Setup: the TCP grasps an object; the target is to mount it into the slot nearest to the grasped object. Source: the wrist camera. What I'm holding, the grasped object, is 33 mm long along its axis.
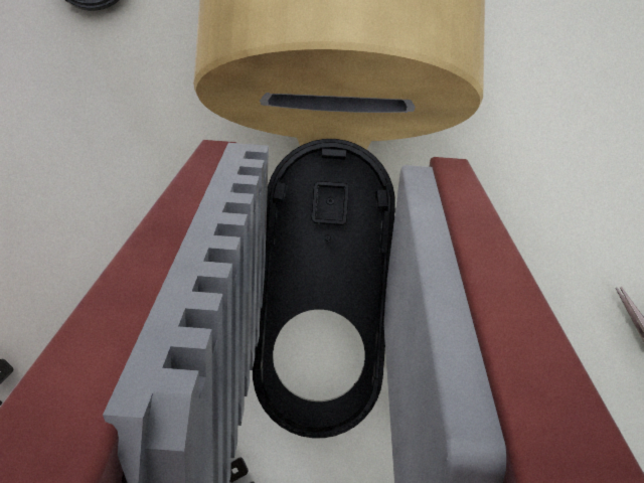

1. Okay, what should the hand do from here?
Tilt the object's rear end 6° closer to the camera, pivoting on its leading end. Shift the object 1.6 mm farther from the camera. Then guide it straight in.
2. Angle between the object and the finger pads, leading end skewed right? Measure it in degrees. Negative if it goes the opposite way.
0
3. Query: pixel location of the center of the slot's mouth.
[337, 104]
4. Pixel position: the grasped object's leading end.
[335, 138]
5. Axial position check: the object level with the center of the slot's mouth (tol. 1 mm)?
No
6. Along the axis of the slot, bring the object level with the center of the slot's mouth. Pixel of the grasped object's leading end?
[336, 99]
